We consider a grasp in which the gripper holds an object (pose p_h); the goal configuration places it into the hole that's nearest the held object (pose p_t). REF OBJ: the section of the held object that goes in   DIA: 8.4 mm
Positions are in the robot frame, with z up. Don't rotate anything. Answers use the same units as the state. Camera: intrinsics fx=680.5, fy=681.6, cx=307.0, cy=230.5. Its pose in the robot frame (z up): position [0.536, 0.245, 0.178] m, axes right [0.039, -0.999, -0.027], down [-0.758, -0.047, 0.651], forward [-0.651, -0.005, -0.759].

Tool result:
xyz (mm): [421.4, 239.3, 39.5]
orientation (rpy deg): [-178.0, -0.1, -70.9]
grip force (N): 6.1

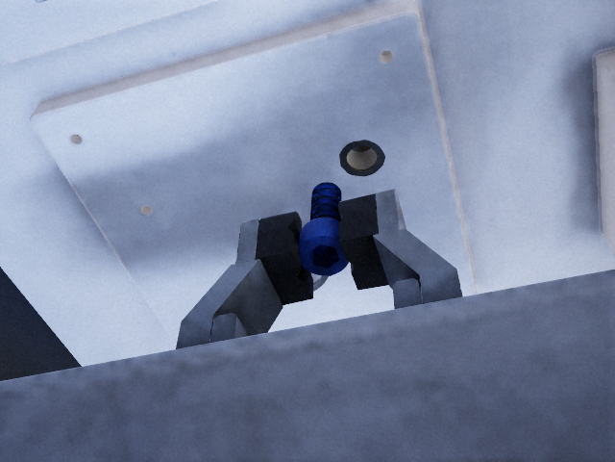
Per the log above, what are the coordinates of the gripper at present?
[421.4, 239.3, 39.5]
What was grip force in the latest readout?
6.1 N
